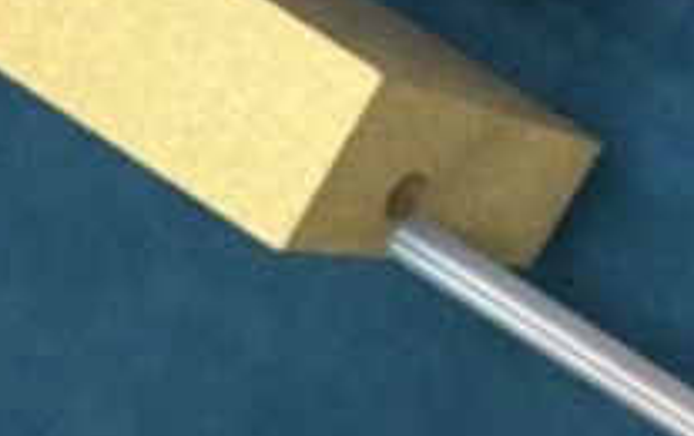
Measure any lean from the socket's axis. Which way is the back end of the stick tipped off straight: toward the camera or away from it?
The back end is tipped away from the camera.
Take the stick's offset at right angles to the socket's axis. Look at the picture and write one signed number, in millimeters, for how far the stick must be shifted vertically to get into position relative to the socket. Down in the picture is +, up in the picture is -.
-4.0 mm
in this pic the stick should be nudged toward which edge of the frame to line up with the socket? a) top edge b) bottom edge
a
